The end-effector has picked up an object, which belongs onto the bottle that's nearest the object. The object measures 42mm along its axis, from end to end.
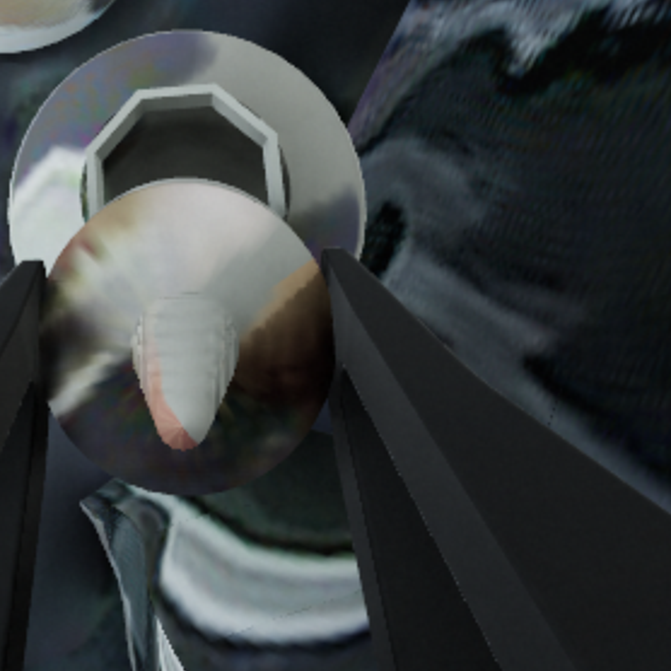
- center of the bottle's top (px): (184, 181)
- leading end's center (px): (185, 313)
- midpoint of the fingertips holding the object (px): (184, 288)
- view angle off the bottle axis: 6°
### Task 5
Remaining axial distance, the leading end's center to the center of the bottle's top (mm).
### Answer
Hard to tell from nearly end-on: about 0 to 9 mm. A look from the side would help.
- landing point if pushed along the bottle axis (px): (186, 311)
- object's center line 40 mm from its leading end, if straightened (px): (183, 330)
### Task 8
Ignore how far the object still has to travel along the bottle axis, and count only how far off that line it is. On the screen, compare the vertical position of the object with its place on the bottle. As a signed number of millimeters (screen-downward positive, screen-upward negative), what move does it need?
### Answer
-19 mm
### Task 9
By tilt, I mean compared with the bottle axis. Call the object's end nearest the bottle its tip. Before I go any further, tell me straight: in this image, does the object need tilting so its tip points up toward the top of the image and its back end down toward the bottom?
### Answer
No
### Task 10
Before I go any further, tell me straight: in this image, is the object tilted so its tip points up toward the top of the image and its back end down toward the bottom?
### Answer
Yes
